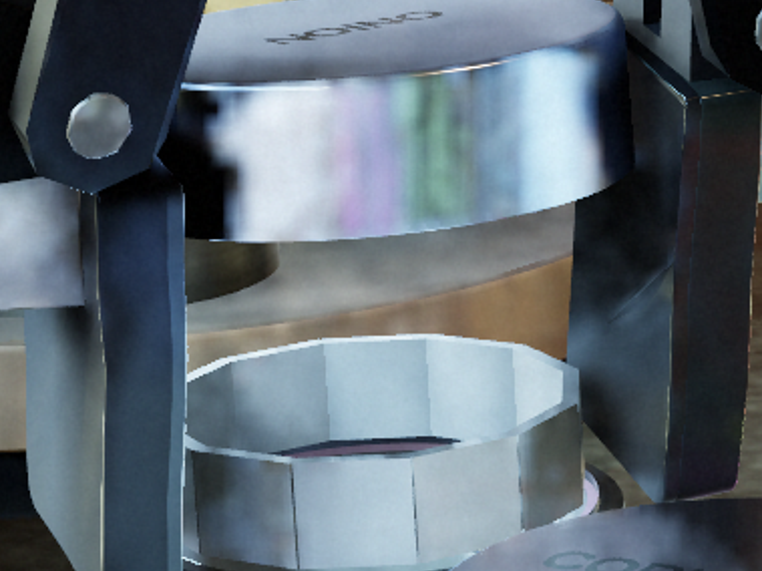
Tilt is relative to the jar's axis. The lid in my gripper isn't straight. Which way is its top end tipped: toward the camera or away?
Away from the camera.
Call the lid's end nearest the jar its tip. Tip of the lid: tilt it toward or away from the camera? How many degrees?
Away, 2.6°
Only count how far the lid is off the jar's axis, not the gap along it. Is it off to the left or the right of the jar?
right
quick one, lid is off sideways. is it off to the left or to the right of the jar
to the right
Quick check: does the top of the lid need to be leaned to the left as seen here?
No.
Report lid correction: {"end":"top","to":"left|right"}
{"end":"top","to":"right"}
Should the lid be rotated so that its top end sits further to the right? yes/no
yes
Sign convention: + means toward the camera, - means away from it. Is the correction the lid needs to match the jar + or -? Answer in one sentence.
The correction is -.
